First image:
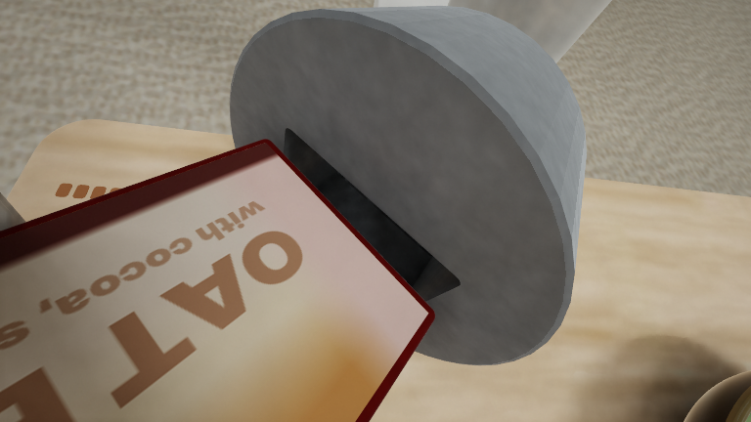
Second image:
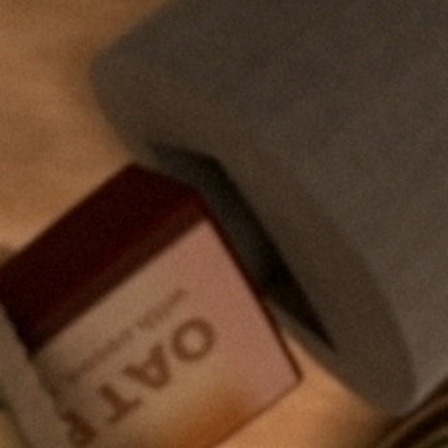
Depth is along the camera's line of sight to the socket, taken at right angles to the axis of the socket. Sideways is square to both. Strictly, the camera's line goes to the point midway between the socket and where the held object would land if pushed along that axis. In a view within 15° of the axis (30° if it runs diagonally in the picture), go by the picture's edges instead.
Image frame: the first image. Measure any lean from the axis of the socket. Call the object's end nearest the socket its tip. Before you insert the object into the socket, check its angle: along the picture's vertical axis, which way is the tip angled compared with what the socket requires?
Down

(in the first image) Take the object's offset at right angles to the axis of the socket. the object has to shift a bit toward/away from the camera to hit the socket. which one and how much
away, 2 mm

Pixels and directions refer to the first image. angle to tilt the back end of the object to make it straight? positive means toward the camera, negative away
+2°

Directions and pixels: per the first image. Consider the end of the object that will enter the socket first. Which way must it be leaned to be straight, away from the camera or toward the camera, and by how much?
Away from the camera, 2°

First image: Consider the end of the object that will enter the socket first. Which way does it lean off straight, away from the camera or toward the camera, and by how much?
Toward the camera, 2°
